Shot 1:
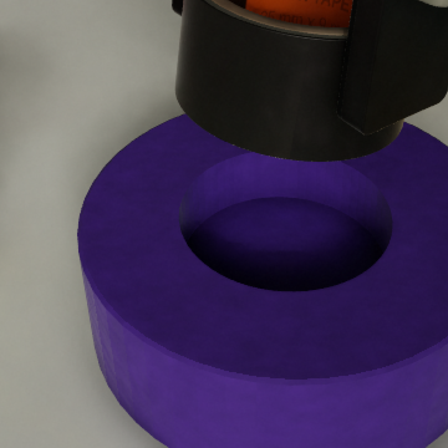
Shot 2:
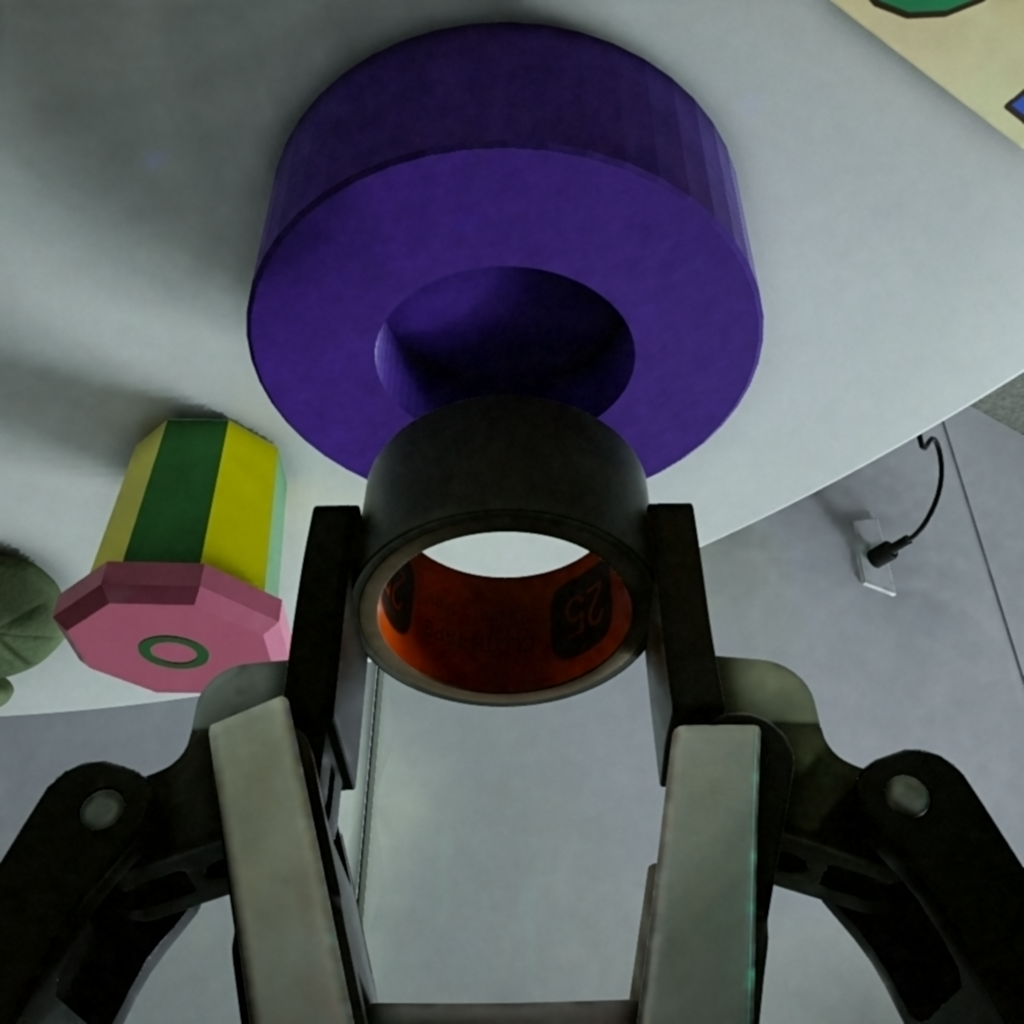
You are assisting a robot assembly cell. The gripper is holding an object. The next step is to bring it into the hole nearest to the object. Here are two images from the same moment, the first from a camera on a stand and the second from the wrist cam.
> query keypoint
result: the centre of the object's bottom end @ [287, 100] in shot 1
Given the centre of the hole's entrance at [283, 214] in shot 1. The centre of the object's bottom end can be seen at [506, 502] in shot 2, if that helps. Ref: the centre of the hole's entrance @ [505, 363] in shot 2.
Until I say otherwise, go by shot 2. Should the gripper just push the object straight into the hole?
No. Swing the object's tail end 10° further from the camera, pivoting on its leading end. Then guide it straight in.
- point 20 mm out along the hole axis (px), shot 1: [284, 144]
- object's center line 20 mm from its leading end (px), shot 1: [303, 11]
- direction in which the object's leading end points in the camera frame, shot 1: [-0.05, 0.84, 0.54]
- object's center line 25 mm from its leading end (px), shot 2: [506, 618]
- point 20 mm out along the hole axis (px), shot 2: [504, 448]
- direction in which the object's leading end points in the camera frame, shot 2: [0.00, -0.70, 0.71]
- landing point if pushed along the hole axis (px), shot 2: [507, 363]
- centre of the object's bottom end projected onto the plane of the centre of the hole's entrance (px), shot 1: [285, 215]
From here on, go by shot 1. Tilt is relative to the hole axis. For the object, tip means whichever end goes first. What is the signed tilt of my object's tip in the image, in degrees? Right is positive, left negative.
-8°
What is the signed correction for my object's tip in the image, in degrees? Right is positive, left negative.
8°
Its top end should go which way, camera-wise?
Toward the camera.
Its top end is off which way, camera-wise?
Away from the camera.
